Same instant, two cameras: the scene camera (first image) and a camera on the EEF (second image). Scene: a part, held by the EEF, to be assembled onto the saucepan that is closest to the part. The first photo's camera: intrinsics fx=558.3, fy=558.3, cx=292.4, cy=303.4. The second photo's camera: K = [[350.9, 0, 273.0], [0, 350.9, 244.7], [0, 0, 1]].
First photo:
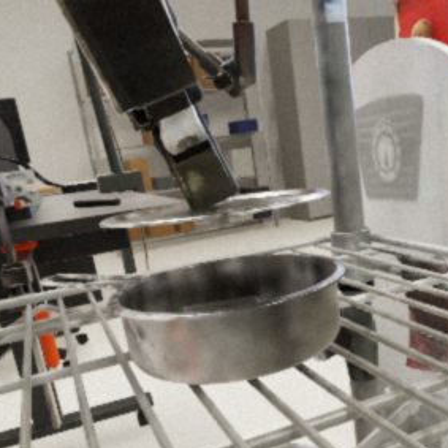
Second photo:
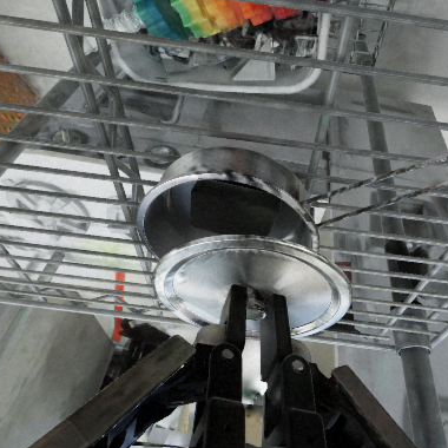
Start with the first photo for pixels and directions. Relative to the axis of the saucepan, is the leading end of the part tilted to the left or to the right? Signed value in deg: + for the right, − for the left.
0
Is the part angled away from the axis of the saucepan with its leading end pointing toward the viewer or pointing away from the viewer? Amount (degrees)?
Toward, 1°
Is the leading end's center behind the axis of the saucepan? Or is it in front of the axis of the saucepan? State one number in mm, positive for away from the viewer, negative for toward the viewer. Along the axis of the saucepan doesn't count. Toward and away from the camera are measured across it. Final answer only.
17.7
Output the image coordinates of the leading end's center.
(217, 210)
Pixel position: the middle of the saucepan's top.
(228, 278)
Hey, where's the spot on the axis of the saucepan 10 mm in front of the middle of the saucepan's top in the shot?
(224, 255)
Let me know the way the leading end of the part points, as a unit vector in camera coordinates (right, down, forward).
[0.13, 0.96, 0.26]
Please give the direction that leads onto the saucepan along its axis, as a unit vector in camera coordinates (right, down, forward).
[0.12, 0.95, 0.28]
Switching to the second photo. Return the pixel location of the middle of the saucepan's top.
(228, 244)
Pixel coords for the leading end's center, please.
(252, 295)
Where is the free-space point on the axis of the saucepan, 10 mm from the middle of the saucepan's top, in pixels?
(225, 259)
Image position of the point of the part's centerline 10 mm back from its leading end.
(250, 313)
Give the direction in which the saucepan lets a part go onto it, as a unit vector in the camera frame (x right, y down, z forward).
[0.08, -0.78, 0.63]
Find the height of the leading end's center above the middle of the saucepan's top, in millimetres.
27.0 mm
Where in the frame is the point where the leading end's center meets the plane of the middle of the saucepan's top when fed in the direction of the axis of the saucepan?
(258, 254)
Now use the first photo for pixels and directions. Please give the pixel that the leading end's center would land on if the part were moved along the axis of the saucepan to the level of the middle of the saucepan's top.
(227, 269)
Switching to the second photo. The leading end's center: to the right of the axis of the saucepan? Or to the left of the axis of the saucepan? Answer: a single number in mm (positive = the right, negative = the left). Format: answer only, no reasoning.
17.2
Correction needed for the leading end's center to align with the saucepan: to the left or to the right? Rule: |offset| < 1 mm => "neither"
Left
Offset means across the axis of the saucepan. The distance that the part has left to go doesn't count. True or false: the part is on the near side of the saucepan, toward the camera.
False
